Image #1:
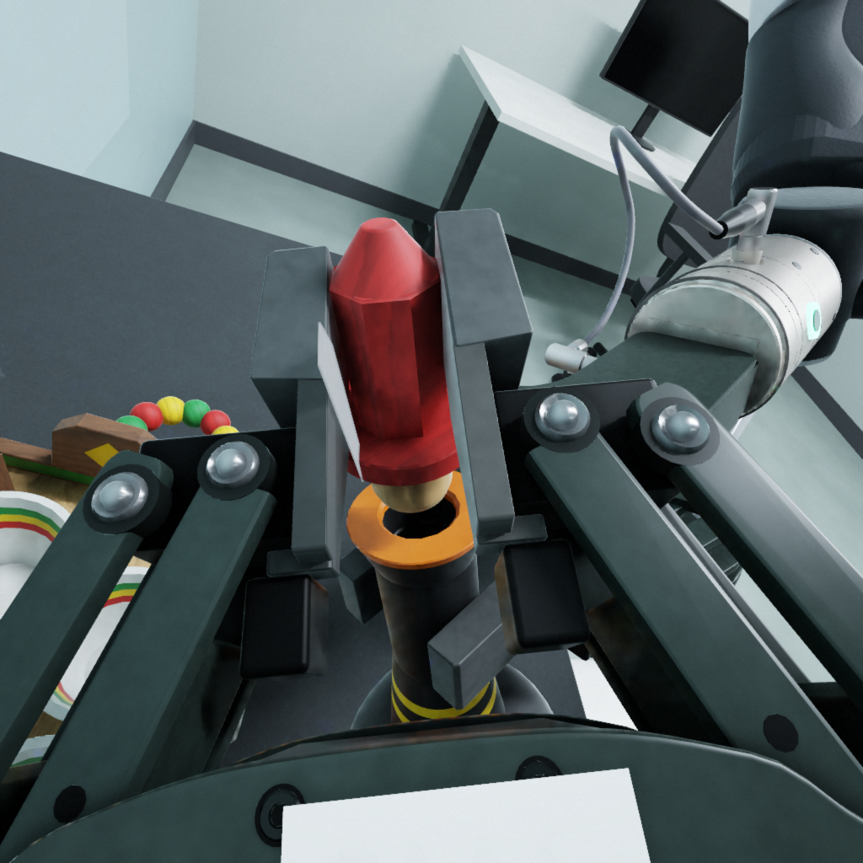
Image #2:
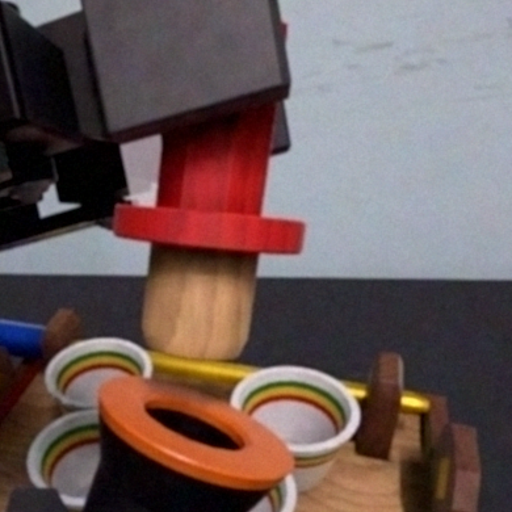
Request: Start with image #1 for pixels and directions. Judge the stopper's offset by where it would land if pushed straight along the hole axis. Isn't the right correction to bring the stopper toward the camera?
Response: No

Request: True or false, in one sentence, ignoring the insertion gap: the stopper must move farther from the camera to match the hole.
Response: True, it must move farther from the camera.

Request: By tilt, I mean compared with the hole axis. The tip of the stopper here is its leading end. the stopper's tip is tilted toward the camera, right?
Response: no
